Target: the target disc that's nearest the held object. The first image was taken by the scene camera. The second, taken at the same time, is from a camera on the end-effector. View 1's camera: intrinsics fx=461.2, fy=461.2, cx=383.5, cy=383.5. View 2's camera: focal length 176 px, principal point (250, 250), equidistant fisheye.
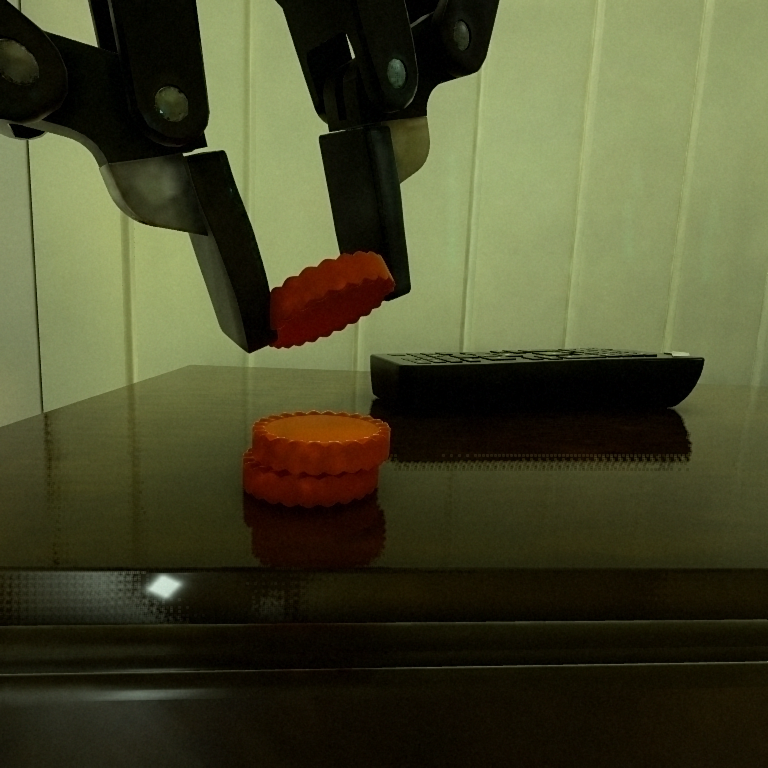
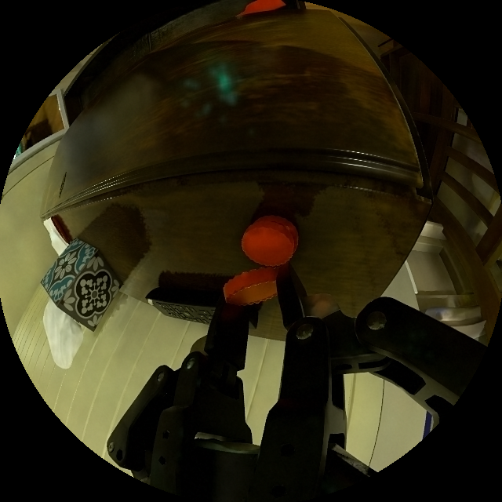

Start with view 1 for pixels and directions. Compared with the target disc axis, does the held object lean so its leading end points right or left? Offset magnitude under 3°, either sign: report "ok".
Right
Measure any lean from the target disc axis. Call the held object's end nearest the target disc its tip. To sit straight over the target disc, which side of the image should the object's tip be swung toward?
Left
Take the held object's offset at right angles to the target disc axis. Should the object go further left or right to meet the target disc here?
left
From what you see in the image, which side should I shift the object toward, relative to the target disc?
The left
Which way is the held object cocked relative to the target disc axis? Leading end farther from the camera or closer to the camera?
Closer
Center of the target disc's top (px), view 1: (322, 424)
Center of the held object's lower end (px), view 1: (333, 316)
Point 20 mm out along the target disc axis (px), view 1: (324, 338)
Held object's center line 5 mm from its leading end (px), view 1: (323, 297)
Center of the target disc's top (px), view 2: (266, 249)
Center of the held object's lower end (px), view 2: (253, 282)
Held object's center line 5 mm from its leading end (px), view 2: (256, 291)
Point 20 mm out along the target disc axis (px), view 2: (259, 275)
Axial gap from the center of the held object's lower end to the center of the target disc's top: 25.0 mm
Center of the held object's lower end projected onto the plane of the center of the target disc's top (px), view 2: (263, 249)
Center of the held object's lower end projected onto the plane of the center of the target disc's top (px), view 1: (330, 424)
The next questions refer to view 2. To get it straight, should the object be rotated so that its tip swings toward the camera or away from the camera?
Away from the camera
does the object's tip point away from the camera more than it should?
no
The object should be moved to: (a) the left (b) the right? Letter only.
b
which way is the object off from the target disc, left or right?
left
